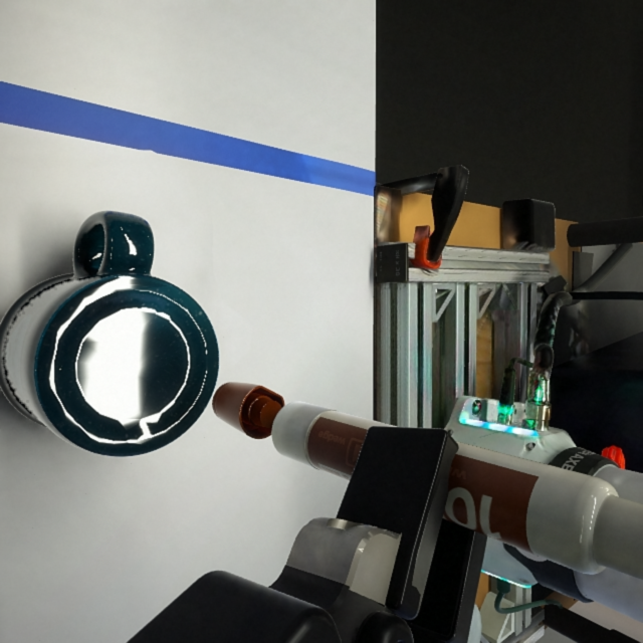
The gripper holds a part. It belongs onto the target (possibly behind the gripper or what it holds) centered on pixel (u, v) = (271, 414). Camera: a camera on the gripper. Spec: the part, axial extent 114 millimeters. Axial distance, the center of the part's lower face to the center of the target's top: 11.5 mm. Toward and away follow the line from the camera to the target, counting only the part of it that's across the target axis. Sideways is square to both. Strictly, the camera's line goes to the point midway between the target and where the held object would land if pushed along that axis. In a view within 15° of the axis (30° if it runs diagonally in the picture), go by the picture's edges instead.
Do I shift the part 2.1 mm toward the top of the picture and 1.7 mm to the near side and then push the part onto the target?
Yes. It's already straight, so go ahead.
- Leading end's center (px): (294, 428)
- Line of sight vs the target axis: 36°
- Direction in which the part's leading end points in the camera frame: [-0.65, -0.04, 0.76]
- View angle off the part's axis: 40°
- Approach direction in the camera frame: [-0.64, -0.04, 0.77]
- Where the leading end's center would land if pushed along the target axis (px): (273, 422)
